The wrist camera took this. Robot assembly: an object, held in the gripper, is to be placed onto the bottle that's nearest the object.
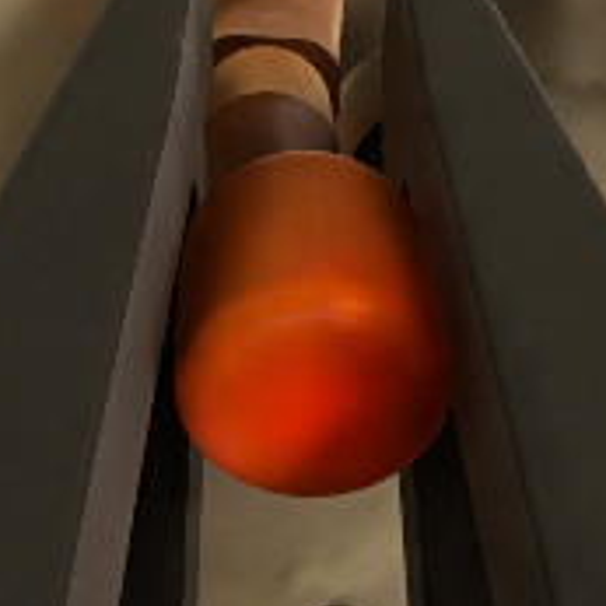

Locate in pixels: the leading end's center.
(304, 250)
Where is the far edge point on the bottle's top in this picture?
(273, 227)
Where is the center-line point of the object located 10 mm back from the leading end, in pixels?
(312, 361)
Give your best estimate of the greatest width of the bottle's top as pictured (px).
148 px
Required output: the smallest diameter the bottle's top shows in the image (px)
135 px
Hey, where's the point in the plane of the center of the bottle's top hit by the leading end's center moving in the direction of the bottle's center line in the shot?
(293, 157)
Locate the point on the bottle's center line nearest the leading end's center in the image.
(273, 254)
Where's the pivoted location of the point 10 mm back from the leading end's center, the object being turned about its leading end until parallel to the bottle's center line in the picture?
(316, 354)
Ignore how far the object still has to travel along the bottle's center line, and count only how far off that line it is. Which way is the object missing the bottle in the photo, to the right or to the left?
It's missing it to the right.
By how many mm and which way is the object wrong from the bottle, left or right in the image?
1.6 mm right
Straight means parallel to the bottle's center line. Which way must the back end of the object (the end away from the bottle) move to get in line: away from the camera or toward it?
Toward it
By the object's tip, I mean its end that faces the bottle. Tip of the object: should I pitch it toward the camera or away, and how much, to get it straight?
Away, 2.2°
